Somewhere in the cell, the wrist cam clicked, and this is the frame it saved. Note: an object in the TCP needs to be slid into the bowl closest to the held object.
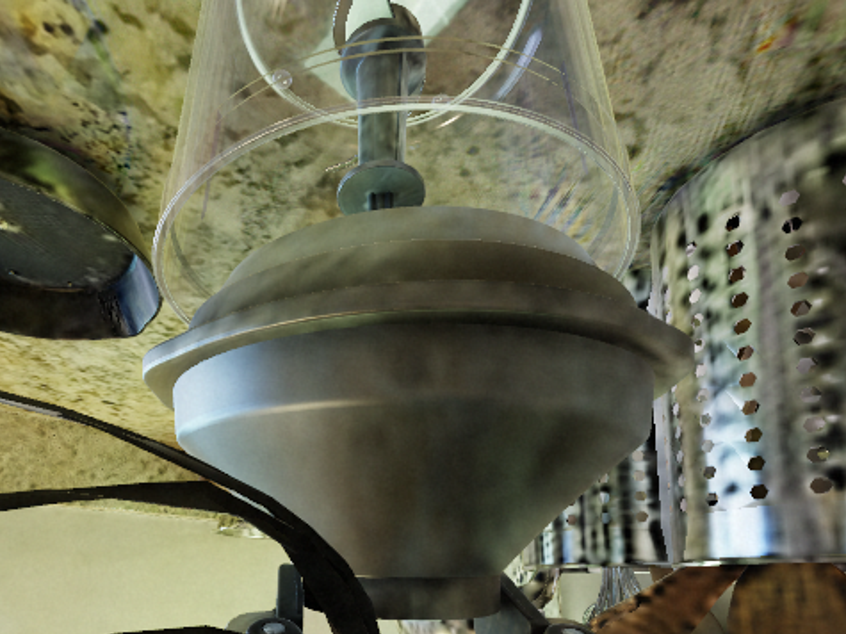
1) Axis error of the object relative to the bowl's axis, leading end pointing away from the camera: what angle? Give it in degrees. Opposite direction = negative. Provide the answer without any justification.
-5.4
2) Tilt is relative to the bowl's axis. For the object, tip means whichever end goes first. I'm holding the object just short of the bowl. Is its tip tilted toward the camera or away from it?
Toward the camera.
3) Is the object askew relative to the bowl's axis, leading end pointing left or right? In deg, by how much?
right, 0.4°
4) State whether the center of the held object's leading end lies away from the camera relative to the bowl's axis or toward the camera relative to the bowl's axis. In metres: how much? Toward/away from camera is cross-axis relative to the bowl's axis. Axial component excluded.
toward, 0.0060 m
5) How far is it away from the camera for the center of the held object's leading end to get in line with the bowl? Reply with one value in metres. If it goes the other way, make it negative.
0.0060
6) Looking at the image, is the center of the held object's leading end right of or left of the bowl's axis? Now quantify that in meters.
right, 0.0052 m
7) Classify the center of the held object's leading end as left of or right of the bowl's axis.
right
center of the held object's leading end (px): (401, 312)
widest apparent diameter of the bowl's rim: 463 px
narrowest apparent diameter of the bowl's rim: 267 px
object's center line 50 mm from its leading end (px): (400, 481)
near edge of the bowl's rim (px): (378, 108)
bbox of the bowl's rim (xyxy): [164, 109, 626, 376]
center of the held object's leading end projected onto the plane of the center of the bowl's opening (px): (401, 283)
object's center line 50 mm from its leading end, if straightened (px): (402, 479)
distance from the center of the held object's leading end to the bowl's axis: 0.0079 m
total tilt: 5.4°
